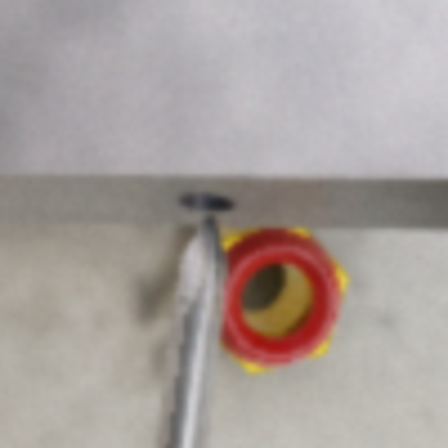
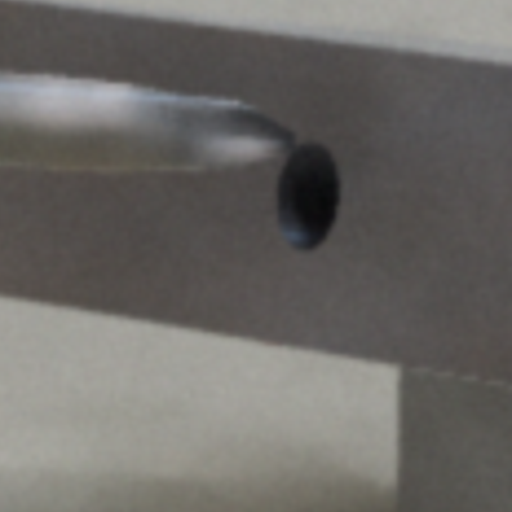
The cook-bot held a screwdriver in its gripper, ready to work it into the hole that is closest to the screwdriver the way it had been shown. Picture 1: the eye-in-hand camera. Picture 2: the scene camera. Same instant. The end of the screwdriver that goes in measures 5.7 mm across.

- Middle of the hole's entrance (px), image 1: [205, 203]
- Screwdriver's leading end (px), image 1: [210, 216]
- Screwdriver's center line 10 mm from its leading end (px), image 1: [199, 302]
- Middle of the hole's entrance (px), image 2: [307, 196]
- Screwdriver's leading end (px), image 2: [293, 142]
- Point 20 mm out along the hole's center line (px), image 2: [41, 171]
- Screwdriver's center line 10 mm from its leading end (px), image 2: [157, 130]
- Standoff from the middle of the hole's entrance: 2.7 mm
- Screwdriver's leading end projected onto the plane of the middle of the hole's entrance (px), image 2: [329, 145]
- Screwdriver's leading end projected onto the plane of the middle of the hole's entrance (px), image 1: [213, 194]
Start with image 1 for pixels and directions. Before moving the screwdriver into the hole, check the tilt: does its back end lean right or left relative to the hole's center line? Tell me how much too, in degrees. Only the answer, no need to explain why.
1° left
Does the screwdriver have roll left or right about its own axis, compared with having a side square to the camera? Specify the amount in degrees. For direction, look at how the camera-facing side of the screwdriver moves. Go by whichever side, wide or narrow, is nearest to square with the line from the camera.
Hard to tell from this view: probably between 59° left and 16° left. A closer look or another angle would help.
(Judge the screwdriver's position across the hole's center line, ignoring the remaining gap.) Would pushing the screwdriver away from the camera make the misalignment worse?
No
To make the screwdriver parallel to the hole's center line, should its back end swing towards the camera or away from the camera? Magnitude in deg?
1° towards
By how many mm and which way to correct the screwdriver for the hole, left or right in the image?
0.8 mm left
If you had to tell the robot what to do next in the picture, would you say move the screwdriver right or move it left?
I'd say move it left.
